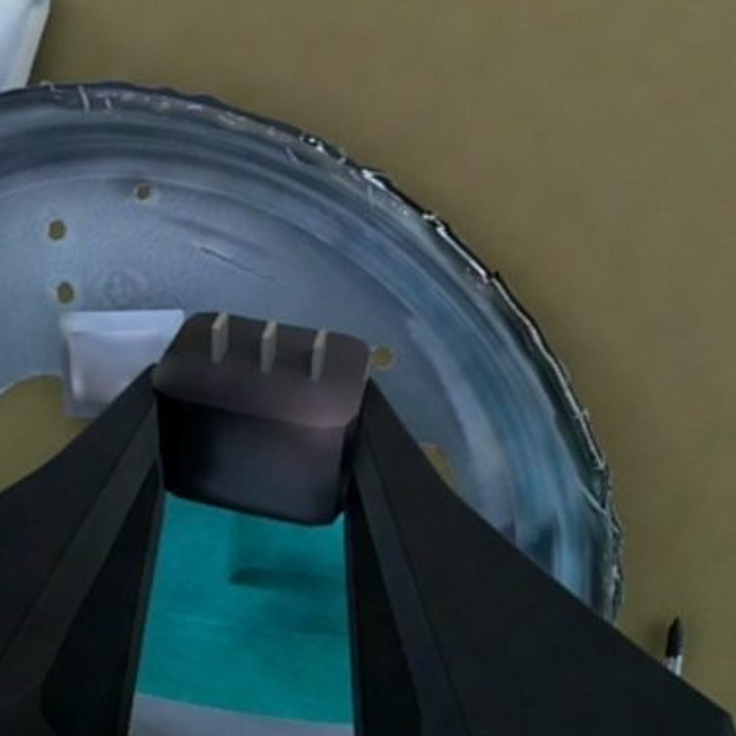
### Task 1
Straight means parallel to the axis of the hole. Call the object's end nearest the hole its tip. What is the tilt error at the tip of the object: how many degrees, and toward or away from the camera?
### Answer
13° away from the camera

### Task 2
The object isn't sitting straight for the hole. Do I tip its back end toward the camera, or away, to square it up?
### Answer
Away

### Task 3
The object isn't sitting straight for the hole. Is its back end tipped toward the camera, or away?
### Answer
Toward

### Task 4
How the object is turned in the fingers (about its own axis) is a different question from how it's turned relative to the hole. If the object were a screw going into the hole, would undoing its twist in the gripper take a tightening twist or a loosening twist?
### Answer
It would take a loosening twist of 11 degrees.

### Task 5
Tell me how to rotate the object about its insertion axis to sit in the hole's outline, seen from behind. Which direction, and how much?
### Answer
Counterclockwise, 4 degrees

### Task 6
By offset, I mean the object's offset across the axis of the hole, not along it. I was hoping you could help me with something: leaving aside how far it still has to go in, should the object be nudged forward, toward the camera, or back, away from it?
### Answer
back

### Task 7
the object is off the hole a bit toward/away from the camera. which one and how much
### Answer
toward, 11 mm

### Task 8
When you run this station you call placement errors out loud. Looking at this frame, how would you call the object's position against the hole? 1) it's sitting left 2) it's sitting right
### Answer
1

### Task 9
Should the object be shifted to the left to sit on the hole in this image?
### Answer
No
